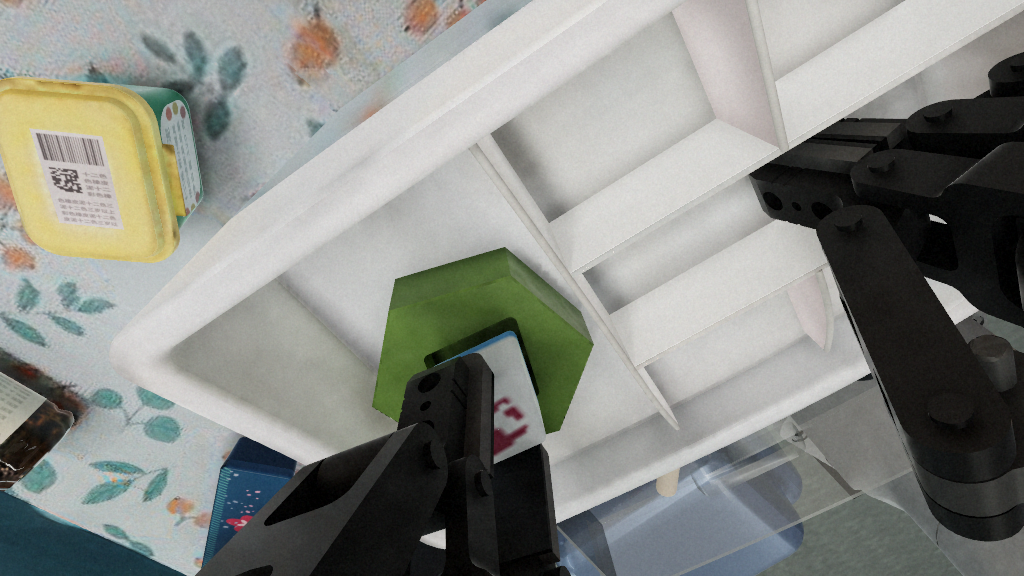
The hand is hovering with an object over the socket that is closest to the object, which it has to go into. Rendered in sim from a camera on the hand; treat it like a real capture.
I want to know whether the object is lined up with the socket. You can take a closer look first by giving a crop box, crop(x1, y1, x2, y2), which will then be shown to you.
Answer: crop(390, 230, 620, 460)
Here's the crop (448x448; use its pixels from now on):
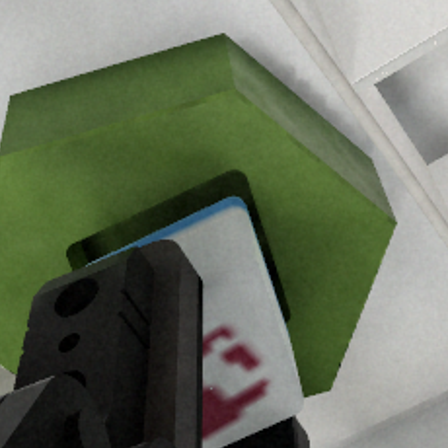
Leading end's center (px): (181, 302)
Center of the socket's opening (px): (178, 286)
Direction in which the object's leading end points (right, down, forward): [-0.11, -0.48, 0.87]
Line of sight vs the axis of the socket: 39 degrees
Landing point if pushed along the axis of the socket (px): (180, 296)
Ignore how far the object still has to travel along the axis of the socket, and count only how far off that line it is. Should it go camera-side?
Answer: Yes.
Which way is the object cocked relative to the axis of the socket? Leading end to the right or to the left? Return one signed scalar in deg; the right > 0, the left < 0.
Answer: -1
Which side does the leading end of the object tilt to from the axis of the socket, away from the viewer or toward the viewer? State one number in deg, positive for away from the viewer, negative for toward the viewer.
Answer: 1
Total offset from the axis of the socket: 2.0 mm
